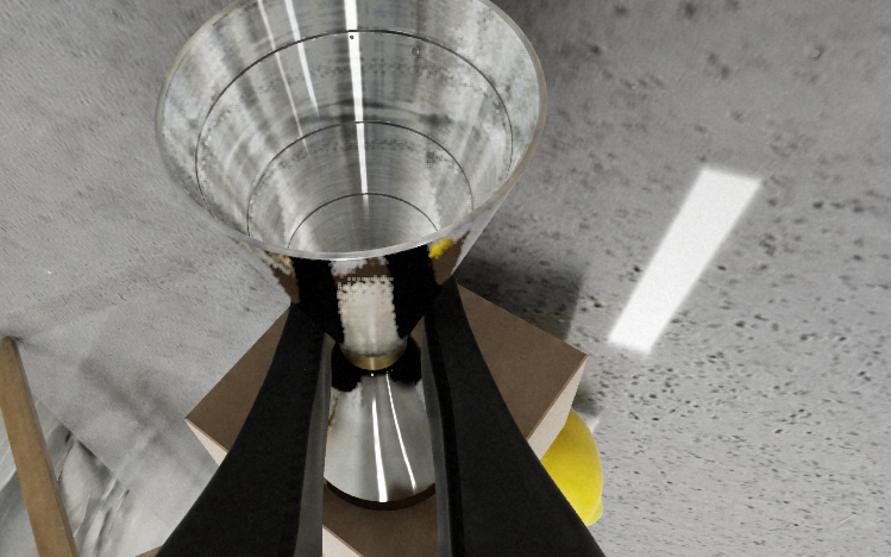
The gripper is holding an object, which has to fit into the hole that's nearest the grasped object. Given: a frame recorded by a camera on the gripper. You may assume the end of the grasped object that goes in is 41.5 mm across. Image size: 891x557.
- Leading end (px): [382, 422]
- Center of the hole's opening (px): [385, 434]
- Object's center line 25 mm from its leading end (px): [378, 385]
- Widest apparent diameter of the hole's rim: 156 px
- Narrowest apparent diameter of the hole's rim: 143 px
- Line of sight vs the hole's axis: 24 deg
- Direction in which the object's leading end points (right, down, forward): [0.09, 0.45, 0.89]
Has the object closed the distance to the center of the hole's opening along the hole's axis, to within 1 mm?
No
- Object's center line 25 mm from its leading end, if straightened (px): [374, 378]
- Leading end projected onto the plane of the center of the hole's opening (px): [386, 441]
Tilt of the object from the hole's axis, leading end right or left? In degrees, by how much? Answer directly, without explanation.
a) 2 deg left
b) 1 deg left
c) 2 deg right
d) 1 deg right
a
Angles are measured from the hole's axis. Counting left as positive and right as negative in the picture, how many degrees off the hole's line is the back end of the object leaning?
-2°
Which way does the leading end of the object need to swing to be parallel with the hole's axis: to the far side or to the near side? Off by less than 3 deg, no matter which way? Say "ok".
Near side
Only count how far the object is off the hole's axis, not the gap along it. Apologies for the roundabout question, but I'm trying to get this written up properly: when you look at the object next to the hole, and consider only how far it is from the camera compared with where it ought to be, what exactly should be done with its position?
Move it farther from the camera
